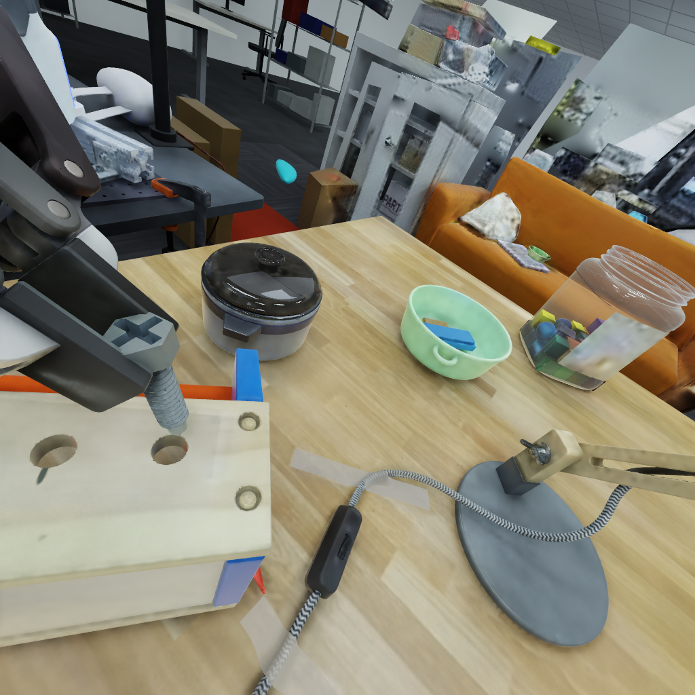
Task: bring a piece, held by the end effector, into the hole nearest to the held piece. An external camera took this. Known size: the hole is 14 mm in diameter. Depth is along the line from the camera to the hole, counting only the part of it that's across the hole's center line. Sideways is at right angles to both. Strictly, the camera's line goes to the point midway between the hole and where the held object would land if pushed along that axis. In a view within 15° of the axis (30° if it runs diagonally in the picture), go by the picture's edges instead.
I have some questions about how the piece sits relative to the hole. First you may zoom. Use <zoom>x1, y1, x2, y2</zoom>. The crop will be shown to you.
<zoom>90, 360, 240, 510</zoom>
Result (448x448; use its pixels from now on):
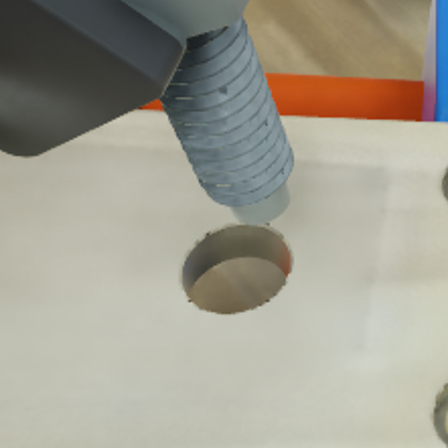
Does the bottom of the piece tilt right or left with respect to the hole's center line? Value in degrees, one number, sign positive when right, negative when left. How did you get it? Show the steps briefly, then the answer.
Bottom at (262, 203)
30 mm back along its center line: (200, 57)
If it were straight, that would be at (259, 65)
The difference has a component of 59.0 px left
At about 9.91 px/mm, that's 59.0 / 9.91 = 6.0 mm
Its top leans asin(6.0 / 30) = 12° that way, so its bottom points right
Answer: 12
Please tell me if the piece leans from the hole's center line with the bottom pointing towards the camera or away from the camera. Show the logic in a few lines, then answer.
Bottom at (262, 203)
30 mm back along its center line: (200, 57)
If it were straight, that would be at (259, 65)
The difference has a component of 16.7 px away from the camera
At about 6.79 px/mm, that's 16.7 / 6.79 = 2.5 mm
Its top leans asin(2.5 / 30) = 5° that way, so its bottom points towards the camera
Answer: Towards
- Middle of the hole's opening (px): (237, 266)
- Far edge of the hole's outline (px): (236, 224)
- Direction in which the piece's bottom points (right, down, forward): [-0.11, 0.73, 0.68]
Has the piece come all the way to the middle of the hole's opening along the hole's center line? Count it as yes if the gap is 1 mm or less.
No
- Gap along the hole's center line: 16.8 mm
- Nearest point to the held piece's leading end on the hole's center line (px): (233, 205)
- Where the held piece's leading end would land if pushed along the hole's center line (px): (263, 264)
